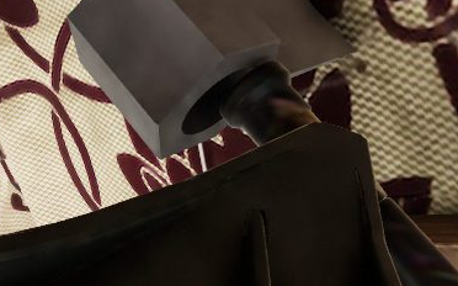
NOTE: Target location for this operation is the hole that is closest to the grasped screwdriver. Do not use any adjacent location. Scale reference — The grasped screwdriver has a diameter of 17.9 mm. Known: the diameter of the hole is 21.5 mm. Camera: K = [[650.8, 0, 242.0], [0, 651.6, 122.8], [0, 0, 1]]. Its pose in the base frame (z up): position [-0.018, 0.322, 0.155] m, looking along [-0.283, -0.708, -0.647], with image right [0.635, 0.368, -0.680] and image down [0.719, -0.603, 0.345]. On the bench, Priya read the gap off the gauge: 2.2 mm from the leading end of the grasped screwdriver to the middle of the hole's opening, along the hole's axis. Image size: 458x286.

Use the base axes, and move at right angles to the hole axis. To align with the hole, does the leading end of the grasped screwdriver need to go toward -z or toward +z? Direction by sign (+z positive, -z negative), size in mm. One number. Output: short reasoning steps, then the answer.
Move to the right ≈ -7.1 mm, along [0.00, 0.69, -0.72]
Move further from the camera ≈ 0.3 mm, along [0.00, -0.72, -0.69]
z: -7.1 × -0.72 + 0.3 × -0.69 = 4.9 mm
So: +4.9
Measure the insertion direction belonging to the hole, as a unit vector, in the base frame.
[-1.00, 0.00, 0.00]
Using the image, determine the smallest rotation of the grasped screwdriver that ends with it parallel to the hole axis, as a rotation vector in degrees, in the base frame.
[0, 0, 0]
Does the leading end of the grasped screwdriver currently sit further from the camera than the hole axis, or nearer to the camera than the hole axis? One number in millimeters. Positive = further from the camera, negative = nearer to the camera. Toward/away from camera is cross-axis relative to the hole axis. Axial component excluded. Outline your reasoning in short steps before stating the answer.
Leading end at [248, 87], hole at [219, 102]
Gap along the axis ≈ 2.2 mm
Pushed straight in, it lands at [242, 80]
Its miss has a component of 0.4 px nearer to the camera
Scale that way ≈ 1.46 px/mm
Offset = 0.4 / 1.46 = 0.3 mm
So: -0.3
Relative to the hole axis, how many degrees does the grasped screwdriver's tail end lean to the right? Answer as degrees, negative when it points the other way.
0
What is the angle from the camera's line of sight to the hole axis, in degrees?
71°
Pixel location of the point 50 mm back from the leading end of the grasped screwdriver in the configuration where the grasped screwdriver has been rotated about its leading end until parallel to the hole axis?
[405, 261]
